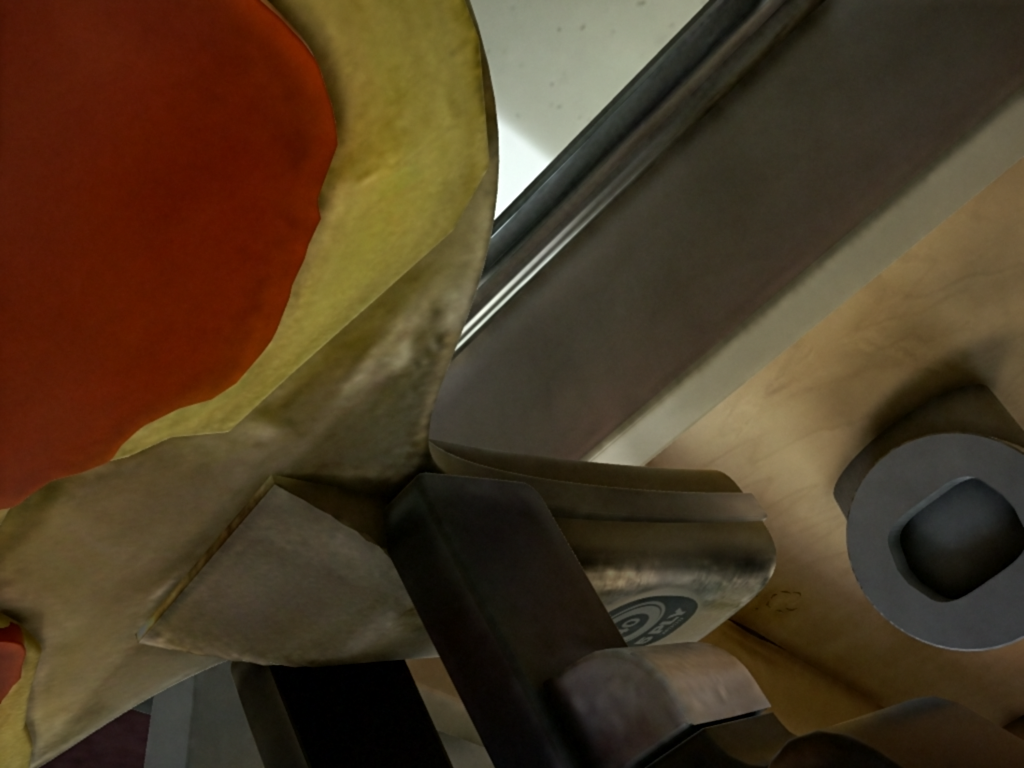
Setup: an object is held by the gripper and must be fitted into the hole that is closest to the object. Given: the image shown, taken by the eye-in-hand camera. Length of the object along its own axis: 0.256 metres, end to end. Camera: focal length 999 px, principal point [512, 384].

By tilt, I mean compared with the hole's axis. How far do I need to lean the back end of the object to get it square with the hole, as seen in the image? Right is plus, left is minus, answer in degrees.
4°
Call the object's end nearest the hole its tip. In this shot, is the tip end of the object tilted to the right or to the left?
It's tilted to the right.
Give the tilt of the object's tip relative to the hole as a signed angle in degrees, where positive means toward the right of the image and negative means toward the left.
+4°
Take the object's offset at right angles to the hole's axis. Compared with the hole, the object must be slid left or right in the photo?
Right
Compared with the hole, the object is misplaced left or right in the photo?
Left
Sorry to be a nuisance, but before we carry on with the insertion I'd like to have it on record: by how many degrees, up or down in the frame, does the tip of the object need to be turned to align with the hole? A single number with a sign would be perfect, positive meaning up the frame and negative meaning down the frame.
+4°
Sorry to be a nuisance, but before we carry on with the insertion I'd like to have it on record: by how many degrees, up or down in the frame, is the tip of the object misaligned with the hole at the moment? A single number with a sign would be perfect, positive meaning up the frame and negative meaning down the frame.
-4°
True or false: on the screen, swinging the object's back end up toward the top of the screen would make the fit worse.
True
